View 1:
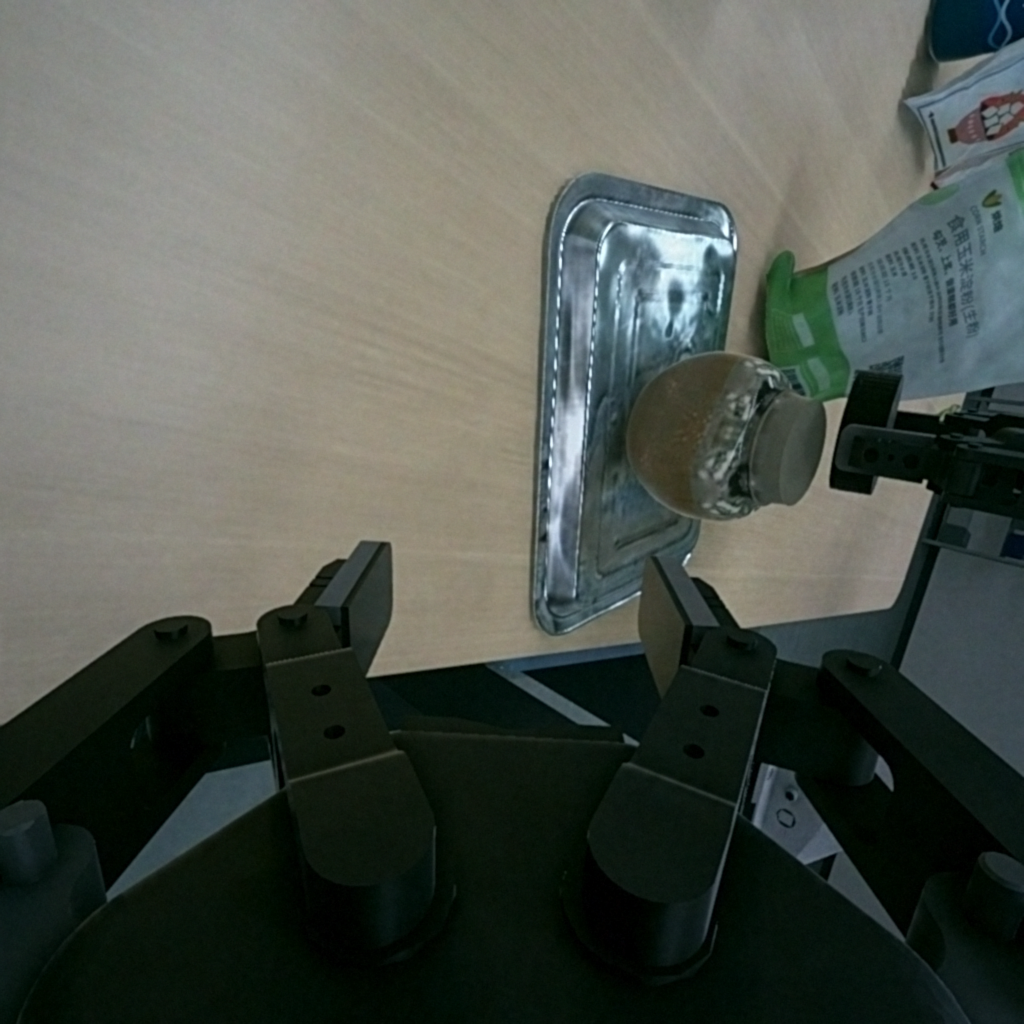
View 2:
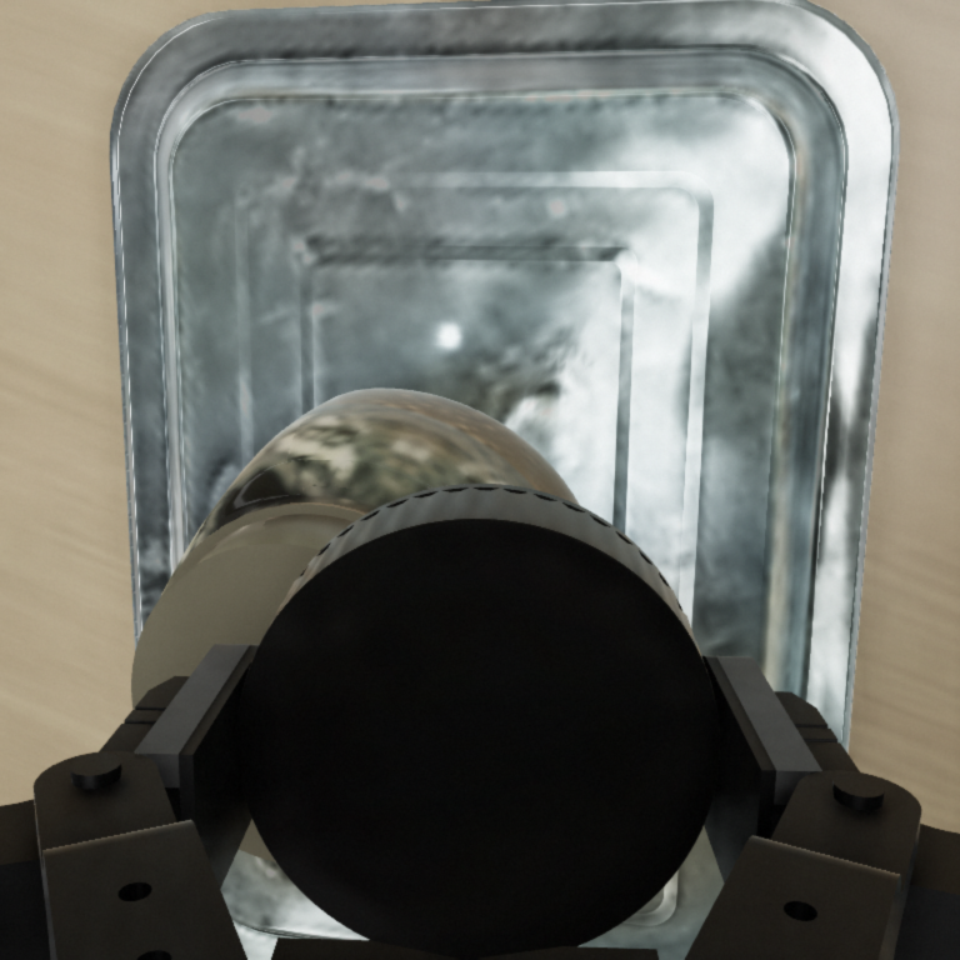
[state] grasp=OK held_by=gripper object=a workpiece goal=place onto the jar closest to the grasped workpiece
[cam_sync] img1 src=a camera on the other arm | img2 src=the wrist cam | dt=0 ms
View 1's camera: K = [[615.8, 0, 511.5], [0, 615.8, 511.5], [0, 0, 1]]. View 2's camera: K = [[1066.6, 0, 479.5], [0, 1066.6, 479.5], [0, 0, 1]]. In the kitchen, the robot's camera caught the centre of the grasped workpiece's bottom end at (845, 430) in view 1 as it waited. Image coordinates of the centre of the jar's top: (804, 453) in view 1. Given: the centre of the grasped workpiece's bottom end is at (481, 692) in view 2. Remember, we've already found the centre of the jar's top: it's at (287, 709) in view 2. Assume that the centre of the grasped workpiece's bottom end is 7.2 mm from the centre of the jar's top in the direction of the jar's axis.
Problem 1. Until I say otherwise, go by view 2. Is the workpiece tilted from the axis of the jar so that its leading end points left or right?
Left
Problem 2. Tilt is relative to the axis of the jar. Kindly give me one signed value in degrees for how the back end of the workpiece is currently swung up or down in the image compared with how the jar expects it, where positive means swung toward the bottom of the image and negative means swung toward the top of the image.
+2°
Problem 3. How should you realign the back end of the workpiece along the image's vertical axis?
Tilt it up
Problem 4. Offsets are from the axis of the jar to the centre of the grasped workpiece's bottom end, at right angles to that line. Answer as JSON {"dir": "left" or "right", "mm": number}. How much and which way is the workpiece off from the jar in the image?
{"dir": "right", "mm": 33.3}
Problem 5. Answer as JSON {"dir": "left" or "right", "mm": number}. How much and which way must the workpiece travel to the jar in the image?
{"dir": "left", "mm": 33.3}
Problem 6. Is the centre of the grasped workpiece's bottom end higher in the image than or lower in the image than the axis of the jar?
Higher
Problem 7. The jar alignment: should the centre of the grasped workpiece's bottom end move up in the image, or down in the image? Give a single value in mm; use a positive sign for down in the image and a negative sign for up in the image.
8.5
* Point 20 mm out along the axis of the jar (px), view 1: (845, 461)
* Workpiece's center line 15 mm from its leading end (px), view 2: (479, 739)
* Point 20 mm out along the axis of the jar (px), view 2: (235, 764)
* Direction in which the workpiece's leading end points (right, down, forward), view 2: [0.02, -0.22, 0.98]
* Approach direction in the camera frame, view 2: [0.20, -0.19, 0.96]
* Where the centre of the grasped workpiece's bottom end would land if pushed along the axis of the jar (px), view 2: (491, 675)
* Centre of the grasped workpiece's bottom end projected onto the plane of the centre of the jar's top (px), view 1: (831, 428)
